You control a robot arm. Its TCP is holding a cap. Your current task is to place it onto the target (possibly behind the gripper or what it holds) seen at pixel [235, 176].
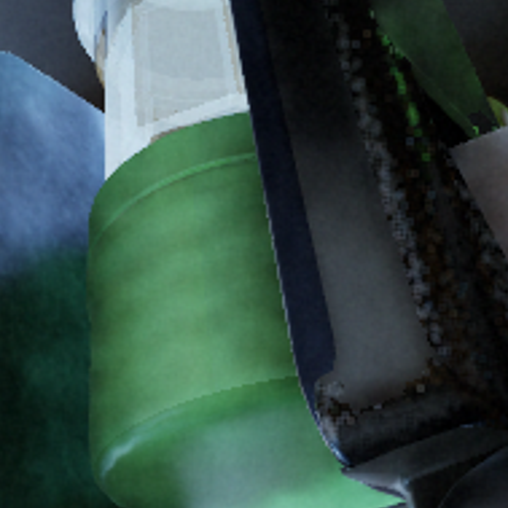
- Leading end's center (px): (263, 218)
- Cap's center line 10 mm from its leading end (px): (284, 349)
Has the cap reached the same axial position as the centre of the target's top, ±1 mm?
No
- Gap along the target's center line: 5.2 mm
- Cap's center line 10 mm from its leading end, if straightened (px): (286, 350)
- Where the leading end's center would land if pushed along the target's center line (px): (253, 161)
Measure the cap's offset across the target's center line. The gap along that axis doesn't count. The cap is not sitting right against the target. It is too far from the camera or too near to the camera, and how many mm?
Too near to the camera, by 1.7 mm.
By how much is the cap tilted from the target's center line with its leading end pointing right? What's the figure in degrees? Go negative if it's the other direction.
+1
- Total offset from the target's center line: 2.3 mm
